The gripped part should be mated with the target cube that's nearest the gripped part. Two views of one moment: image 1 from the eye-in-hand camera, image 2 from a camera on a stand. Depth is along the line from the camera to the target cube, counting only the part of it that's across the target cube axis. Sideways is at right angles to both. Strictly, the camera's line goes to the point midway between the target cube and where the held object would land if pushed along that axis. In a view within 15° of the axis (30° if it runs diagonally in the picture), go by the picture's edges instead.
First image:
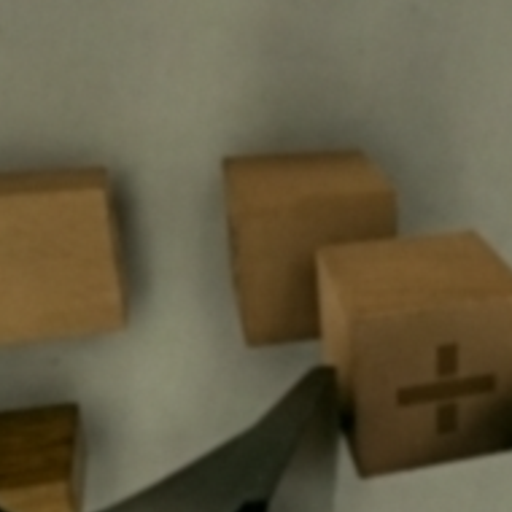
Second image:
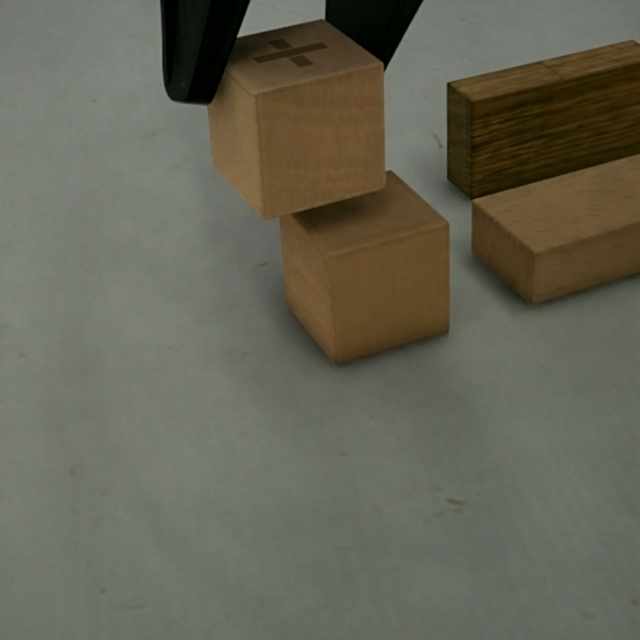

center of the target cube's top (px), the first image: [321, 271]
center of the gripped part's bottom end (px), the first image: [399, 310]
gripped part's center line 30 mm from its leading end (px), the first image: [447, 389]
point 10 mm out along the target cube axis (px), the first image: [331, 292]
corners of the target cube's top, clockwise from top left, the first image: [234, 200], [399, 189], [398, 333], [245, 351]
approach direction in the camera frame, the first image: [-0.30, -0.42, 0.85]
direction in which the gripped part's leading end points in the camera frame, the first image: [-0.30, -0.42, 0.86]
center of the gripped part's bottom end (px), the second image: [297, 178]
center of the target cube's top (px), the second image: [361, 209]
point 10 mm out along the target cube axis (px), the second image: [360, 169]
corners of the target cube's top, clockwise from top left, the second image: [275, 197], [392, 167], [452, 221], [328, 255]
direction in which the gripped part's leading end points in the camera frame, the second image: [0.04, 0.83, 0.55]
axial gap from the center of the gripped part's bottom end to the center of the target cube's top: 8.7 mm
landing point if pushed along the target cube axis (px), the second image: [300, 212]
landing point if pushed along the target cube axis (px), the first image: [387, 291]
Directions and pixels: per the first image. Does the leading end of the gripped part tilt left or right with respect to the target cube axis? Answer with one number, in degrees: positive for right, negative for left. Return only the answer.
0
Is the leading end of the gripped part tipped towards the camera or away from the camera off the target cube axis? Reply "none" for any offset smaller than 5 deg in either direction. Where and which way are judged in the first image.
none
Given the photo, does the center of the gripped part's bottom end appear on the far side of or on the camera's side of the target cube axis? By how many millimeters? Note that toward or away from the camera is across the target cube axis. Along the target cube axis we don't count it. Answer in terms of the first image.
far side, 10.5 mm
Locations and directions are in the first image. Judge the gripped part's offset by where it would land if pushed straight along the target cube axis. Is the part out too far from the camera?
Yes
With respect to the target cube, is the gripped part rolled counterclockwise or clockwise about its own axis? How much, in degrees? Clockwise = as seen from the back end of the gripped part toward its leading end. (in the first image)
counterclockwise, 2 deg
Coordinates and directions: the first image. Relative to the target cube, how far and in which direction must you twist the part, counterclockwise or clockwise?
Twist it 2° clockwise.
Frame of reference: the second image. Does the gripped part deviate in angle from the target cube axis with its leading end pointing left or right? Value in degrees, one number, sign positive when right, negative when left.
-1
